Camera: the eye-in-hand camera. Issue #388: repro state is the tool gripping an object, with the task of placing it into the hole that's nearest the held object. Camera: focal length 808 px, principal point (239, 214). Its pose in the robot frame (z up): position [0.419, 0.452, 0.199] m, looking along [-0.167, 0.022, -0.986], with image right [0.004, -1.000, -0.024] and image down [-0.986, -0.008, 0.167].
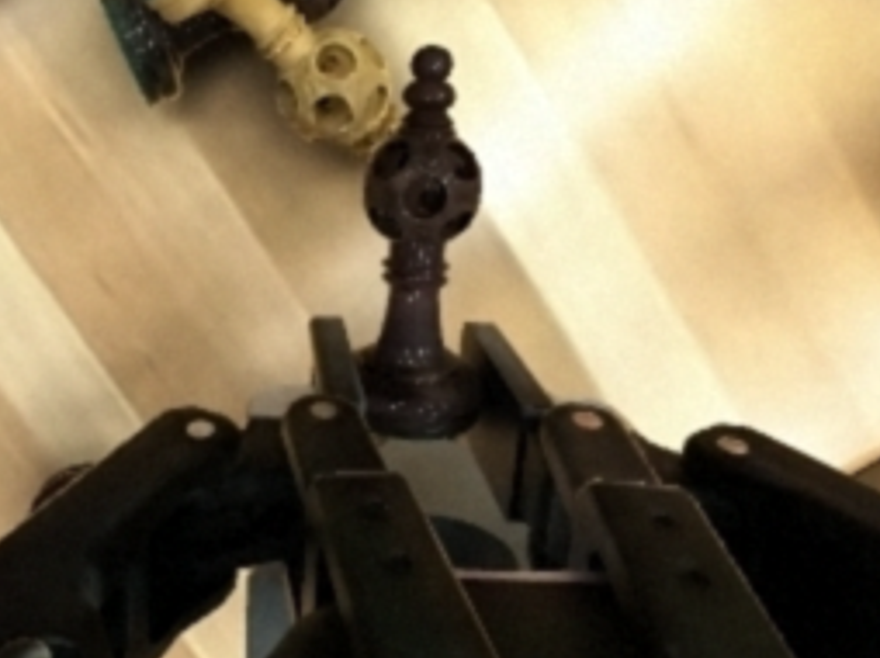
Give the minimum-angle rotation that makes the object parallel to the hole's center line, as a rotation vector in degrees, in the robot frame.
[0, 3, 0]

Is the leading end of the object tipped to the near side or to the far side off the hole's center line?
far side

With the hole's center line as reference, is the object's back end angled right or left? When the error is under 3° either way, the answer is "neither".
neither

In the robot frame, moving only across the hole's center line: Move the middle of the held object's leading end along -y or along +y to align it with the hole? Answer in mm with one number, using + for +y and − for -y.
-5.6

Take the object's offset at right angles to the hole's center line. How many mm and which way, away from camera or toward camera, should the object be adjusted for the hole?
6.3 mm toward the camera.

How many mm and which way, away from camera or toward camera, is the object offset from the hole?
6.3 mm away from the camera.

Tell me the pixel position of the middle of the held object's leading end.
(406, 407)

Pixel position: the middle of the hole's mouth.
(437, 555)

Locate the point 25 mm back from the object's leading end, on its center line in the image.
(413, 284)

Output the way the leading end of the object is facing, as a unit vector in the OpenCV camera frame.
[-0.01, 0.98, 0.21]

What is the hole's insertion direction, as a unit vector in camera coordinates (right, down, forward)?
[0.00, 0.99, 0.17]

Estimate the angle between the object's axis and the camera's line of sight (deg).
65°

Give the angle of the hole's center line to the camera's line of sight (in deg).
58°

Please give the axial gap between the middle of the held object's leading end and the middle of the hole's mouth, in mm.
26.5 mm

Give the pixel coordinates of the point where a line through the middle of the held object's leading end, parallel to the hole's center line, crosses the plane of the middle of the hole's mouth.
(400, 532)
